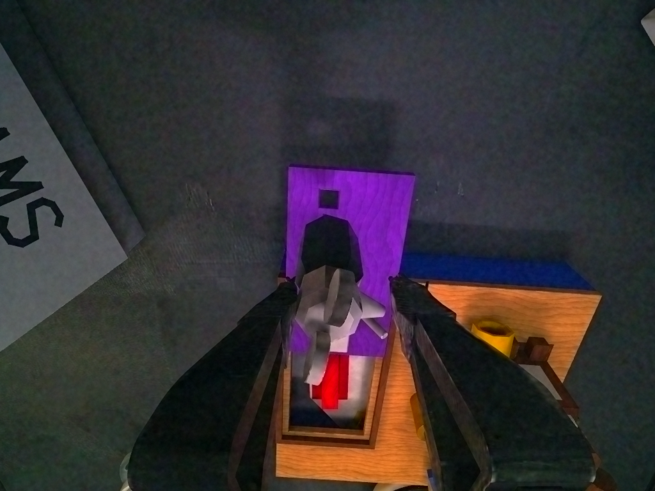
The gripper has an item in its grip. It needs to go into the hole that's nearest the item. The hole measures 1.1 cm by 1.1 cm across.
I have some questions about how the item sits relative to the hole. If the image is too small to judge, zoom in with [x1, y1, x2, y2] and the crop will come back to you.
[280, 170, 380, 270]
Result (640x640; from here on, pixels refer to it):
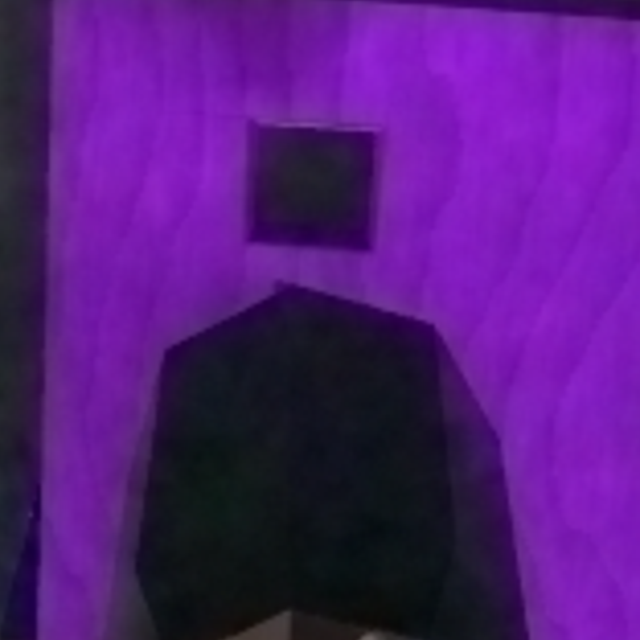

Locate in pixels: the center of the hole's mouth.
(314, 189)

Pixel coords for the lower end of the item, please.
(314, 329)

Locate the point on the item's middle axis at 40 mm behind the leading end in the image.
(312, 557)

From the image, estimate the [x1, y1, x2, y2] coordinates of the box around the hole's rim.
[247, 123, 382, 252]

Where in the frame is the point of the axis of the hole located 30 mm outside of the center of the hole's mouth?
(308, 312)

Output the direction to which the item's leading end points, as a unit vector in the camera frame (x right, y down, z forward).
[0.01, -0.45, 0.89]

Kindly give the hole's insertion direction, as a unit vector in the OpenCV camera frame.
[0.02, -0.44, 0.90]

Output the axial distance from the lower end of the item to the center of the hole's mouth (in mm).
24.8 mm

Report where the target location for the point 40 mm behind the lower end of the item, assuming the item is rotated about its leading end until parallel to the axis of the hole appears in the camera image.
(305, 551)

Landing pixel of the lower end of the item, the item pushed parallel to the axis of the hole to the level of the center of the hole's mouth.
(317, 226)

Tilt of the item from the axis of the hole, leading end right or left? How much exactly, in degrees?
Left, 1°

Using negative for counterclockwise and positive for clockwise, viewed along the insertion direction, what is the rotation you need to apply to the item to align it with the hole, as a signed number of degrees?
-12°

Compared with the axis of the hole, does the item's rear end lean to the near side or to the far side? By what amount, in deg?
Far side, 1°

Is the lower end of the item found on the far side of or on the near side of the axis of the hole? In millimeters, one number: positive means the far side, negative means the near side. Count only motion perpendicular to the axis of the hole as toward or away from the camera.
3.6

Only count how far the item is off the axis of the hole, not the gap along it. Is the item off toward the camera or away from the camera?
away from the camera
